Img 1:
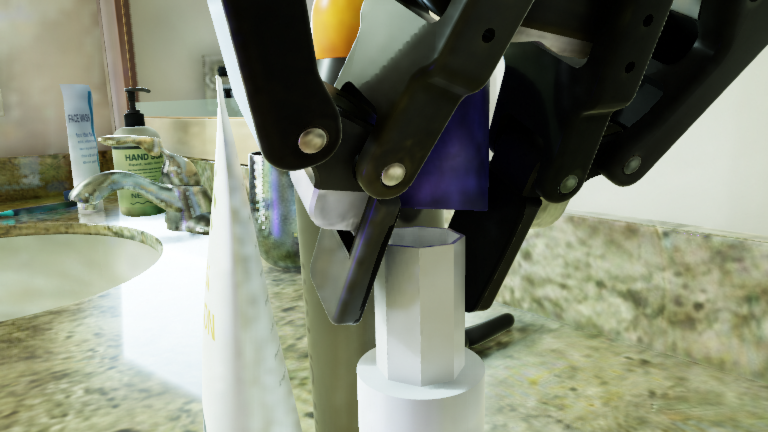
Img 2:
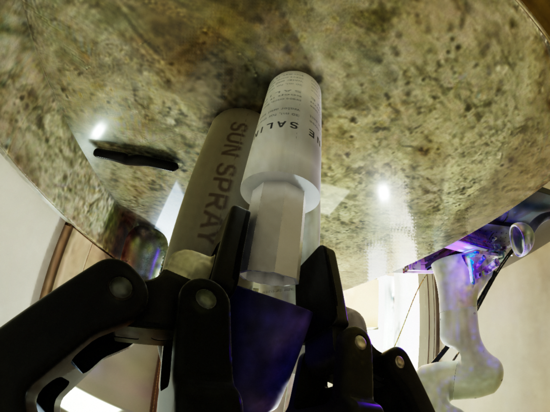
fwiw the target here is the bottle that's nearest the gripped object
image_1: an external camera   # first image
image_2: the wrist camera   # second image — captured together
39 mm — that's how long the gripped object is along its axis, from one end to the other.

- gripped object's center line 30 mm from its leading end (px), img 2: [238, 373]
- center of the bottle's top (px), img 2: [267, 279]
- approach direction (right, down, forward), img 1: [0.03, 0.98, 0.20]
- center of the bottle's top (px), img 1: [418, 236]
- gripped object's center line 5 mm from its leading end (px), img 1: [418, 189]
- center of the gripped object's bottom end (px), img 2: [266, 298]
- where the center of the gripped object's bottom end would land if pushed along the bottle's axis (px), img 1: [418, 236]
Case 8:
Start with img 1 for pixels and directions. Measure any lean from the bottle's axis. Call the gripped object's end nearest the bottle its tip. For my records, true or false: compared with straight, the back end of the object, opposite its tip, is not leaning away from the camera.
False
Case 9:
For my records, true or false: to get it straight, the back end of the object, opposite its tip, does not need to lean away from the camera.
True
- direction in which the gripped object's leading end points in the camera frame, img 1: [-0.03, 1.00, 0.01]
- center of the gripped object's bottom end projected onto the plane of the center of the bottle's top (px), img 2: [268, 279]
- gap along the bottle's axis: 7 mm
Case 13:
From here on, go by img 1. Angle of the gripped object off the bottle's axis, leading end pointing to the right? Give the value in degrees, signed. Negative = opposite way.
-3
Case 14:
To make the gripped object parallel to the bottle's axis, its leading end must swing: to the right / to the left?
right
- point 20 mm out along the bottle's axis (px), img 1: [417, 158]
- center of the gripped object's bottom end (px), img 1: [418, 208]
